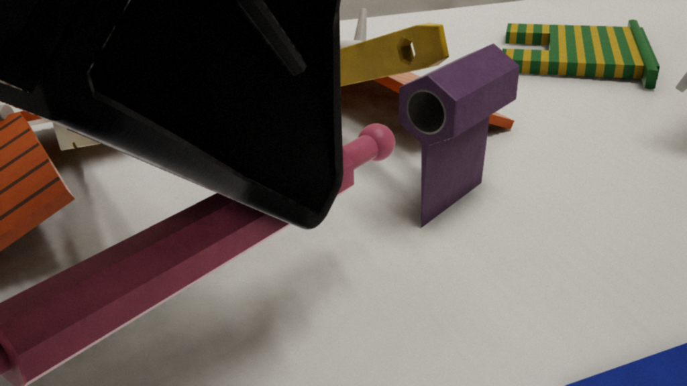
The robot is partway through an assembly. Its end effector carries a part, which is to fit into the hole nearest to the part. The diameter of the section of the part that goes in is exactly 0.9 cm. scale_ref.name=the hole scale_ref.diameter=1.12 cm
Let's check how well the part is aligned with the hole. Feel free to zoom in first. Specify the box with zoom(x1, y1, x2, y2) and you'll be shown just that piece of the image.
zoom(250, 10, 450, 210)
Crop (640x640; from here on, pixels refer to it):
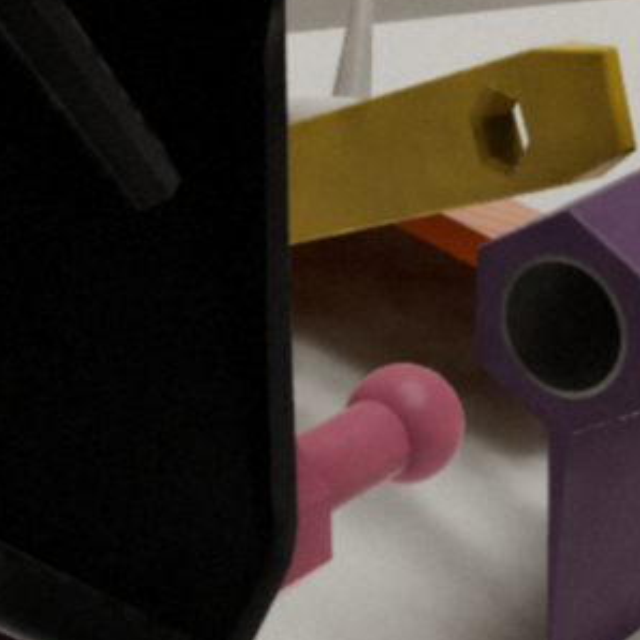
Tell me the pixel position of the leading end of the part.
(438, 404)
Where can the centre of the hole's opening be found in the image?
(562, 327)
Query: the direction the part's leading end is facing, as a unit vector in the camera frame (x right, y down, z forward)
[0.63, -0.38, 0.68]
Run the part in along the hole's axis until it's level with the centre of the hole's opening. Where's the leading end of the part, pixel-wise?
(585, 323)
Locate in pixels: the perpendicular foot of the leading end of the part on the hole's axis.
(415, 407)
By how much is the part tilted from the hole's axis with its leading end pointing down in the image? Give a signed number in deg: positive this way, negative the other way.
0
